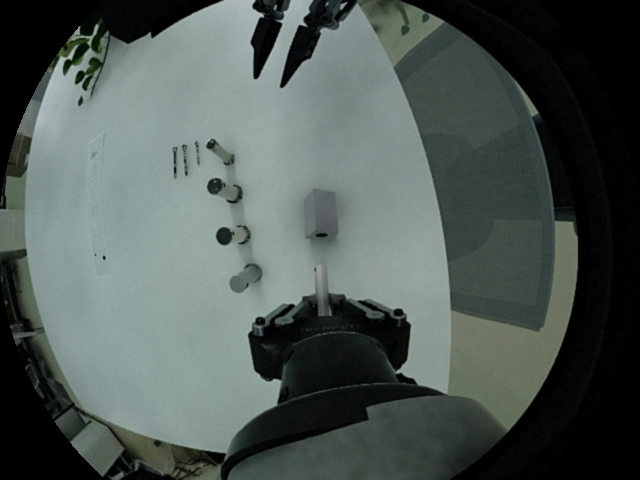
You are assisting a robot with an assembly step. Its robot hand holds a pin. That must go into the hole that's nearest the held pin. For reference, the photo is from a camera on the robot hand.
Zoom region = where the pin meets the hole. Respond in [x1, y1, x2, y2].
[260, 200, 380, 320]
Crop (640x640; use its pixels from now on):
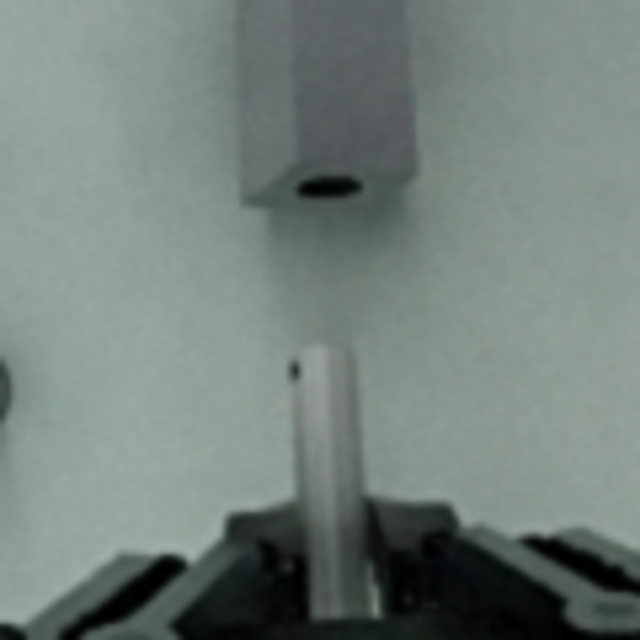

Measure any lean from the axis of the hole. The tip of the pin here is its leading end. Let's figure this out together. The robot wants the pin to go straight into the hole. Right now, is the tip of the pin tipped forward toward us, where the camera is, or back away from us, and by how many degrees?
Back away from us, 11 degrees.

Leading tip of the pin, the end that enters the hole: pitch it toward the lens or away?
Toward the lens

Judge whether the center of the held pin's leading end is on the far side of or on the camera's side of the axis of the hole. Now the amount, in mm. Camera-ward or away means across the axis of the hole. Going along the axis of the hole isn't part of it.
Unclear from this view: somewhere between 0.0 mm and 15.0 mm to the far side. I'd look again from closer, or from another side.

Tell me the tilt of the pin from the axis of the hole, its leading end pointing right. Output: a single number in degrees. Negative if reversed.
-1

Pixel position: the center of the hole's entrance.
(329, 187)

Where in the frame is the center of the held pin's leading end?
(323, 355)

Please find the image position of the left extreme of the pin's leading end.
(289, 357)

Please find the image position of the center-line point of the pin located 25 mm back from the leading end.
(329, 474)

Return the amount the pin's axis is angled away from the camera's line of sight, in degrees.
69

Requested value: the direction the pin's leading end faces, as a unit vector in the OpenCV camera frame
[-0.05, -0.88, 0.47]

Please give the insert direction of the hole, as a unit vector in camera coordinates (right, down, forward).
[-0.04, -0.95, 0.30]

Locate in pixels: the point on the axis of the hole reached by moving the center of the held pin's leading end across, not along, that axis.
(337, 350)

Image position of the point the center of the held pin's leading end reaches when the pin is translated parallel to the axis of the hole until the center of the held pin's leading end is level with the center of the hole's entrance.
(315, 196)
